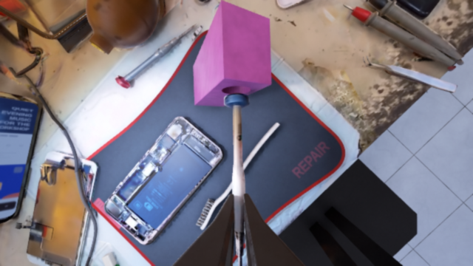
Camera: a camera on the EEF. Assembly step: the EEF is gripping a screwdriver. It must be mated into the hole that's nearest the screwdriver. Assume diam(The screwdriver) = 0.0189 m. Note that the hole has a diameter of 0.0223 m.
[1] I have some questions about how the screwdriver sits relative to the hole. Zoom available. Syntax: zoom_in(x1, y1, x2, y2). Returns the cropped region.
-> zoom_in(170, 60, 320, 210)
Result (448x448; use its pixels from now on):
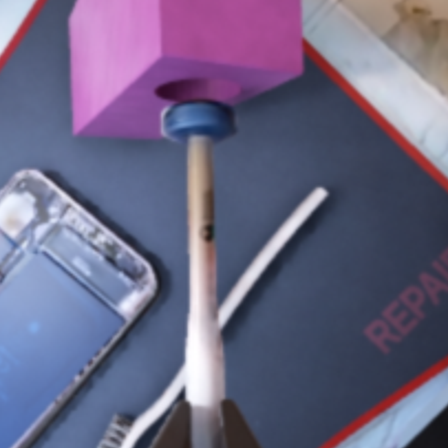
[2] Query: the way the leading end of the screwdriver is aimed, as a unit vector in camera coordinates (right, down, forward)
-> [-0.01, -0.99, 0.11]
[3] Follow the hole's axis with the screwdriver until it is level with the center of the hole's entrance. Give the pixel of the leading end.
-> x=198, y=88
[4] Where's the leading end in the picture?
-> x=199, y=107
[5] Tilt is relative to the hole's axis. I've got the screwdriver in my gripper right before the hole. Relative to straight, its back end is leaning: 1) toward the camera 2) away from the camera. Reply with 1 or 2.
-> 1
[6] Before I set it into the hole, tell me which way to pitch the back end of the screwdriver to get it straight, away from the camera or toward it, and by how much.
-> Away from the camera by 7°
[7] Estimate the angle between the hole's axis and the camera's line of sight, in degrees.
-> 75°
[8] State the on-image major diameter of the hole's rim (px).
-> 88 px
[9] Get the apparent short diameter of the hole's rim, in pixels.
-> 24 px
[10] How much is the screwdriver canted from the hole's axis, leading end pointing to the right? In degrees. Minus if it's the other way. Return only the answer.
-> 1
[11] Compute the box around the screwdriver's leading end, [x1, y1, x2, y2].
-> [165, 93, 233, 118]
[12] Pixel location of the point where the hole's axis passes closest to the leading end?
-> x=198, y=110
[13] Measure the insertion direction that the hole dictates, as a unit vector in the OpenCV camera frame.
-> [-0.03, -1.00, -0.02]
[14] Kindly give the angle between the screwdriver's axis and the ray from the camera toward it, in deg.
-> 69°
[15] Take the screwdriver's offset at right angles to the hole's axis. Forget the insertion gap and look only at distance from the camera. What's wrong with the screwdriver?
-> Too close to the camera.
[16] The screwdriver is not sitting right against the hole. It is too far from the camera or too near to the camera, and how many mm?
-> Too near to the camera, by 3.1 mm.
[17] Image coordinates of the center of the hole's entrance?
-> x=198, y=91
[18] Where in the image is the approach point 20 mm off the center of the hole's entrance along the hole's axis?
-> x=200, y=170
